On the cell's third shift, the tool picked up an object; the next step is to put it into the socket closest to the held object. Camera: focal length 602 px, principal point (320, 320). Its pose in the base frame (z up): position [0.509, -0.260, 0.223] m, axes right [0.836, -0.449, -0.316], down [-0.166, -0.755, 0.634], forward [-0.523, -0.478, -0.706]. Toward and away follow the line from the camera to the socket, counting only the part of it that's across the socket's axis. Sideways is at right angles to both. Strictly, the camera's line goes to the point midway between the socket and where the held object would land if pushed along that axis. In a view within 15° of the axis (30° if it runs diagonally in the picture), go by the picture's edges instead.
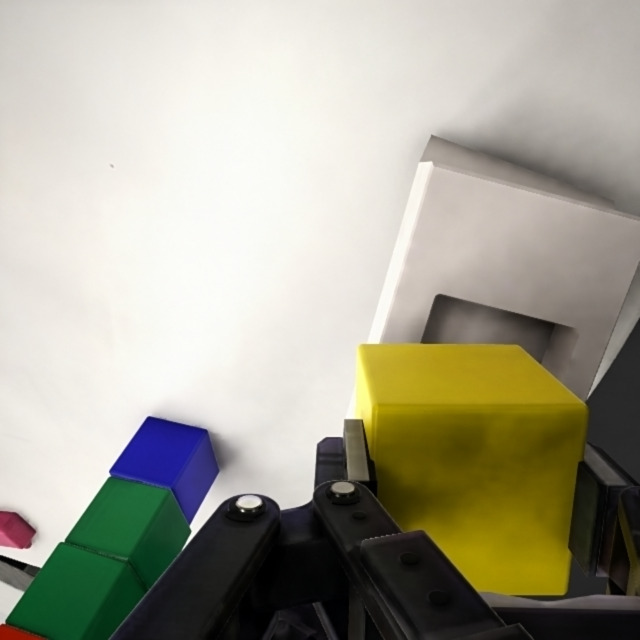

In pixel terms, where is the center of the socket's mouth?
(484, 381)
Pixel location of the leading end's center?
(434, 420)
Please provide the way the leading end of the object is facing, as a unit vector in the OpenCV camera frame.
[0.01, -0.24, 0.97]
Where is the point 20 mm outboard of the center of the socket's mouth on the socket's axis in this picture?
(501, 403)
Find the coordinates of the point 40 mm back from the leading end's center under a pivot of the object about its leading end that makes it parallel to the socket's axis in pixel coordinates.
(461, 485)
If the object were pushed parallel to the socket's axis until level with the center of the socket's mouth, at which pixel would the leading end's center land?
(424, 397)
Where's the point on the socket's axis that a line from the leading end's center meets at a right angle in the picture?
(501, 403)
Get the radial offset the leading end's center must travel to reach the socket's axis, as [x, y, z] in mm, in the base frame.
[18.8, -4.0, -8.8]
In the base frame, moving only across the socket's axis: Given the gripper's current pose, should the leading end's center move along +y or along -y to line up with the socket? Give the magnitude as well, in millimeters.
-y, 4.0 mm
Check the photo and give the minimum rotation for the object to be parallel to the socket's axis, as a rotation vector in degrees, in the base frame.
[0, -1, 0]
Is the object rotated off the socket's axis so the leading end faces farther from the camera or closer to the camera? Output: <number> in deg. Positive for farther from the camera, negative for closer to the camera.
0
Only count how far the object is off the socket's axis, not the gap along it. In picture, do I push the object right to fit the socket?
Yes
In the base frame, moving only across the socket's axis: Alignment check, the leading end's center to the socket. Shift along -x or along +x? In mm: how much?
+x, 18.8 mm
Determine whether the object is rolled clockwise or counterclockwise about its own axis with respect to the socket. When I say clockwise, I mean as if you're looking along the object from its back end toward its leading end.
Counterclockwise
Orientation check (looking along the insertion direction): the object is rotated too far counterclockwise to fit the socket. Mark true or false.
True
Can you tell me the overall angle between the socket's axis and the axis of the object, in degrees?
1 deg
